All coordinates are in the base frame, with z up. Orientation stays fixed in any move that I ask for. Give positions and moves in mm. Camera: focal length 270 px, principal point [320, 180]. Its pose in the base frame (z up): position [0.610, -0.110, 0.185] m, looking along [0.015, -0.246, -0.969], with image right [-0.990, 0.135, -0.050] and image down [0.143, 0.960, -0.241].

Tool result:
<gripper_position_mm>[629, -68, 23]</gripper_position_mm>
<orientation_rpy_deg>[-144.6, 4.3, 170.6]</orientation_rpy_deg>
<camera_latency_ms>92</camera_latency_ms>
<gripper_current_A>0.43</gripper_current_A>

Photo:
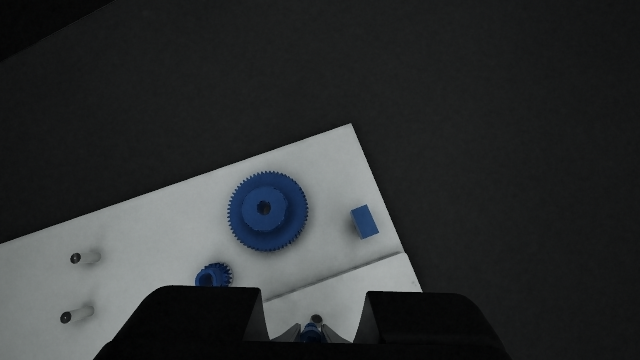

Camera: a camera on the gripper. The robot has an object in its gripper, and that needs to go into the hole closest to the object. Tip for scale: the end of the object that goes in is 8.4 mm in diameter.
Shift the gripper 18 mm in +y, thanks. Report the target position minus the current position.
[0, 18, 0]

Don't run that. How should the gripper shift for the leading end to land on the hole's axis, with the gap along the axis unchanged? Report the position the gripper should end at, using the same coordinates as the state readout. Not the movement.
[627, -68, 23]
